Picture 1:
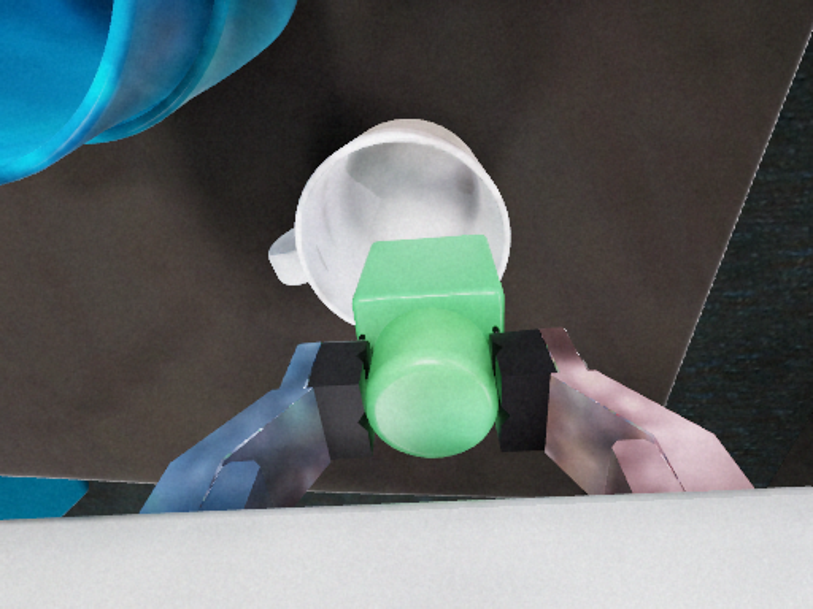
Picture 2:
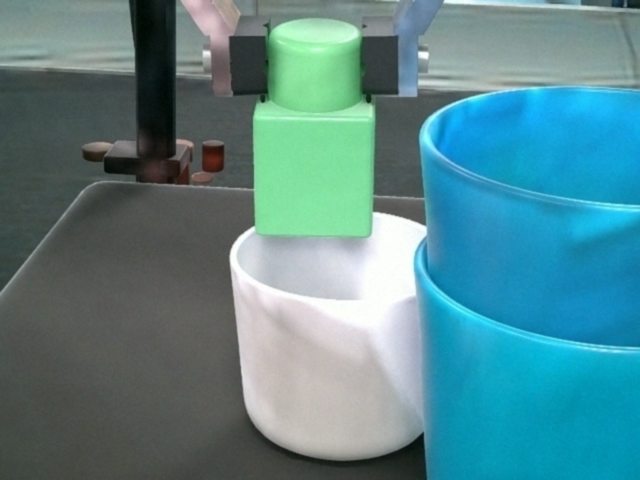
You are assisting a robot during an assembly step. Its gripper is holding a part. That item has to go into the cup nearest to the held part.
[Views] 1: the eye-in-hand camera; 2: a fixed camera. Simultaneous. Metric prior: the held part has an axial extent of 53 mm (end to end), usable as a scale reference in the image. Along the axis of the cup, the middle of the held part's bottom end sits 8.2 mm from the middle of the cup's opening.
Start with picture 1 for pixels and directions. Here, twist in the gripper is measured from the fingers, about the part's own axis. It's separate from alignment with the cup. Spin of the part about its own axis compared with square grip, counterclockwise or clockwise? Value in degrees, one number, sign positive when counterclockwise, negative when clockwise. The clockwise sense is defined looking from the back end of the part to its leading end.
0
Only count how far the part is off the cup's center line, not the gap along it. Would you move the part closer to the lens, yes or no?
Yes
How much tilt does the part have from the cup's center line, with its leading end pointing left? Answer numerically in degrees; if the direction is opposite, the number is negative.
0
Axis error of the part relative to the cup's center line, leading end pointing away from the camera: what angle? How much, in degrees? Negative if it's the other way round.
5
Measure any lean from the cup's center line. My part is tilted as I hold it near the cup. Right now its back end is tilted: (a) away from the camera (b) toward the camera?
b
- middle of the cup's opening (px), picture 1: (400, 247)
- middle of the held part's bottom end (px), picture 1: (431, 288)
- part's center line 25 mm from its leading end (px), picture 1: (431, 334)
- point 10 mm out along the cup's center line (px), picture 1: (397, 263)
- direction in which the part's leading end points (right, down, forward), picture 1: [0.05, -0.46, 0.88]
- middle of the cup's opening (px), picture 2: (345, 254)
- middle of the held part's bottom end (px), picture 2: (315, 213)
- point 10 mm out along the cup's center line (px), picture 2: (346, 221)
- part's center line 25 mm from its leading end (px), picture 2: (316, 130)
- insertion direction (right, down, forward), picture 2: [-0.02, 0.92, 0.39]
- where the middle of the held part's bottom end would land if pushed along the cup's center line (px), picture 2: (315, 240)
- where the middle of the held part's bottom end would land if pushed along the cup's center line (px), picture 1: (432, 275)
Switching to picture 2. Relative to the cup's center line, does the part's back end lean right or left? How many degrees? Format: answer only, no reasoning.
1 deg left
